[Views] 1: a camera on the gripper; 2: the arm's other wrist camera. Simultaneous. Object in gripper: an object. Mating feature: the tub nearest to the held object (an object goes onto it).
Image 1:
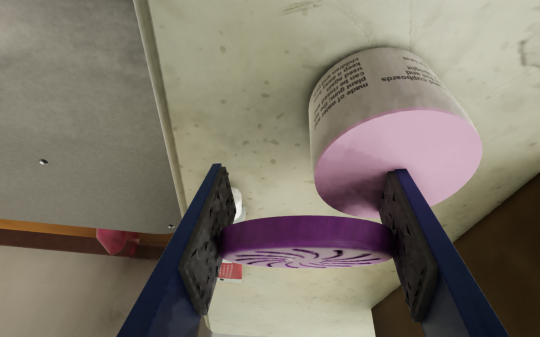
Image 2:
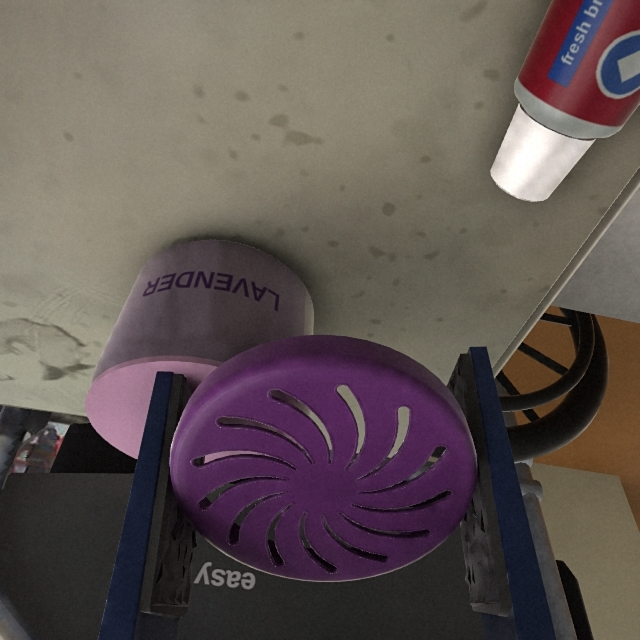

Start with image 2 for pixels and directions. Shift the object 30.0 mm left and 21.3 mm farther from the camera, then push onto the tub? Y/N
No. Swing the object's back end 2° right and 18° farther from the camera, pivoting on its leading end. Then make that move, and guide it straight on.
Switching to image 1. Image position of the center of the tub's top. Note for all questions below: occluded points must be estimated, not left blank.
[392, 174]
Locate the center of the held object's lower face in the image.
[303, 237]
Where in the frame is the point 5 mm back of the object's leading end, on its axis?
[304, 251]
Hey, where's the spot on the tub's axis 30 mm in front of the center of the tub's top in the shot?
[419, 251]
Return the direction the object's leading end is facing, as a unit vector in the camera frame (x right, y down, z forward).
[0.02, -0.91, 0.42]
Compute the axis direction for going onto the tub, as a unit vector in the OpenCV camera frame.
[0.03, -0.73, 0.68]
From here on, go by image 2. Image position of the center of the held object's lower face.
[322, 459]
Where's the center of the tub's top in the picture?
[198, 428]
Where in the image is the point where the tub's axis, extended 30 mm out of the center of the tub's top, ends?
[170, 547]
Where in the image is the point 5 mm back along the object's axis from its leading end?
[322, 477]
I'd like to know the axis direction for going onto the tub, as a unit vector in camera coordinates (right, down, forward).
[0.04, -0.74, 0.67]
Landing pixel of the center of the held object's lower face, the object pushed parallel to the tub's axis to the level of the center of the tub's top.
[325, 397]
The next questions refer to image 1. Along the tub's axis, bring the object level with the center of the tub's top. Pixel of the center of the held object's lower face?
[301, 203]
